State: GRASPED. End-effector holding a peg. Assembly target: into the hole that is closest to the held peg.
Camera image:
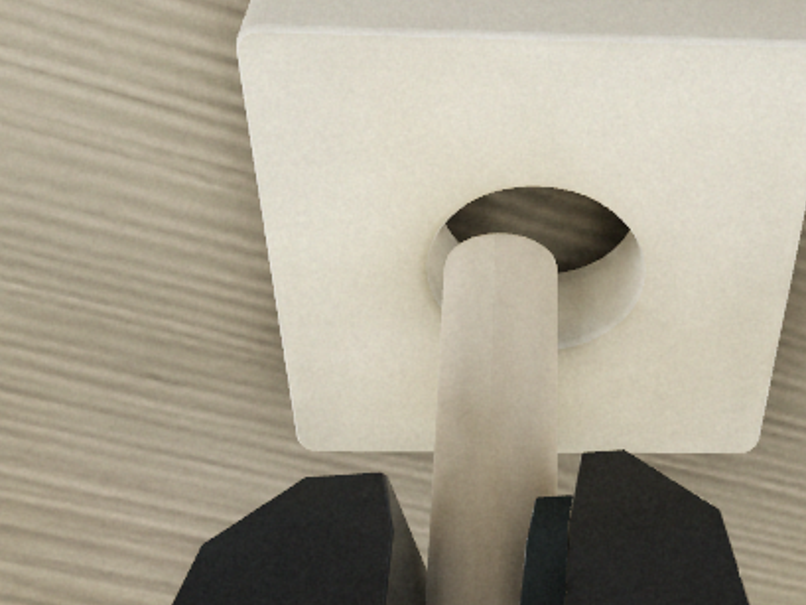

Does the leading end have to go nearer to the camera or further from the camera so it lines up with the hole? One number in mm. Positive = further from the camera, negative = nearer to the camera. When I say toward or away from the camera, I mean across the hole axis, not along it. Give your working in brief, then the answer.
Leading end at [501, 261], hole at [537, 275]
Gap along the axis ≈ 1.7 mm
Pushed straight in, it lands at [502, 248]
Its miss has a component of 25.3 px nearer to the camera
Scale that way ≈ 9.26 px/mm
Offset = 25.3 / 9.26 = 2.7 mm
So: 2.7

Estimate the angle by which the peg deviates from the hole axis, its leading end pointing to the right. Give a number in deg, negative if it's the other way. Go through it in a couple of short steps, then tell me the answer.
Leading end at [501, 261]
20 mm back along its center line: [495, 491]
If it were straight, that would be at [490, 450]
The difference has a component of 6.1 px to the right
At about 14.36 px/mm, that's 6.1 / 14.36 = 0.4 mm
Its tail end leans asin(0.4 / 20) = 1° that way, so its leading end points to the left
So: -1

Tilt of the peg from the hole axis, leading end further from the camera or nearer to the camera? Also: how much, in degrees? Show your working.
If it were straight, the peg would be seen about 41° from end-on
It's seen about 56° from end-on
Its tail end leans 56 - 41 = 15° further from the camera, so its leading end points nearer to the camera
So: 15° nearer

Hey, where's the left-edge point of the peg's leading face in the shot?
[444, 259]

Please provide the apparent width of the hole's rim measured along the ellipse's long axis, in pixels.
214

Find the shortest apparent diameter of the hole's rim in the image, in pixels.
160

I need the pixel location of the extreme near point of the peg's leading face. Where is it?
[502, 228]

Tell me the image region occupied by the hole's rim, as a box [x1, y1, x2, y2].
[428, 190, 643, 350]

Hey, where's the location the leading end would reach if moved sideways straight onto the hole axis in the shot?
[536, 288]
